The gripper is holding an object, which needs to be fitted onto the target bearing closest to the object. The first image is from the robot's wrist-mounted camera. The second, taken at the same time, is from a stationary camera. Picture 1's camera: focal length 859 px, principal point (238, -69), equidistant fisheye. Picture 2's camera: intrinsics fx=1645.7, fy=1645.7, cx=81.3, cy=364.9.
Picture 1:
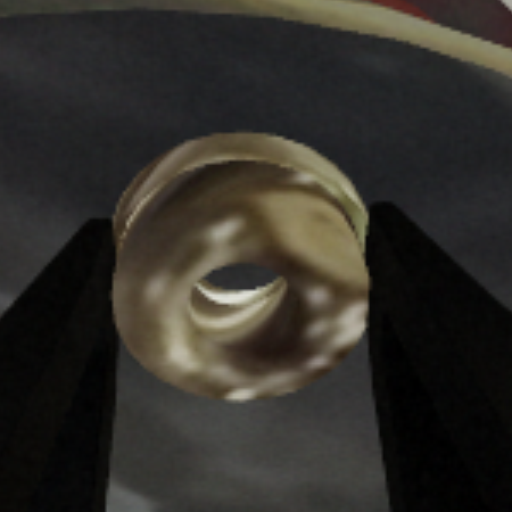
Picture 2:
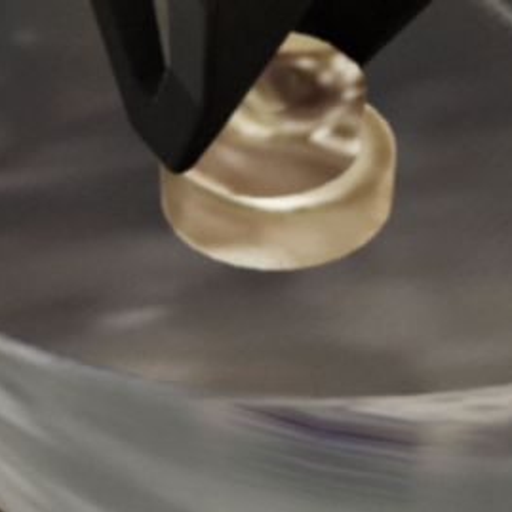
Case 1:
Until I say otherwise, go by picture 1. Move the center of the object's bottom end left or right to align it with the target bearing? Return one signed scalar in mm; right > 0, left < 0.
0.1

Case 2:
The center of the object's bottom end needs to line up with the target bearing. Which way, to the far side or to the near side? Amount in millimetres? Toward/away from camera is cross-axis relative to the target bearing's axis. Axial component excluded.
Far side, 3.7 mm

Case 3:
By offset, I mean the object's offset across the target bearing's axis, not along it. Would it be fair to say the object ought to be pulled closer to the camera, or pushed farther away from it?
pushed

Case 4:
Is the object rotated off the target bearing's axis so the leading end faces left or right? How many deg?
0°
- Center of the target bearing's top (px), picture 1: (241, 285)
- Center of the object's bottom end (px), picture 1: (240, 265)
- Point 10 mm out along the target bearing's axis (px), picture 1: (242, 326)
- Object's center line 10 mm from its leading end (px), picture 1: (241, 307)
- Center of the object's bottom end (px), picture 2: (262, 135)
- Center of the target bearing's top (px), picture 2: (276, 147)
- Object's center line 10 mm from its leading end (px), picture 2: (263, 87)
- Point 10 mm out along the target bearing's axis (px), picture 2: (276, 99)
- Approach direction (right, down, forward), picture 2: [0.08, 0.71, 0.70]
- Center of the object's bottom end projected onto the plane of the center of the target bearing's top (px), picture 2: (262, 137)
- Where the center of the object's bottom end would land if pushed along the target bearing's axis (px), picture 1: (240, 264)

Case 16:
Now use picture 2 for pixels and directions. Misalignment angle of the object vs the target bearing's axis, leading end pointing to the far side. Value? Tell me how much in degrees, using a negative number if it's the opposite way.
0

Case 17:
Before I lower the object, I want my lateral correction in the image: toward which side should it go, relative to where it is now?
The right.

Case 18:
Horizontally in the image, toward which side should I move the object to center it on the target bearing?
The right.
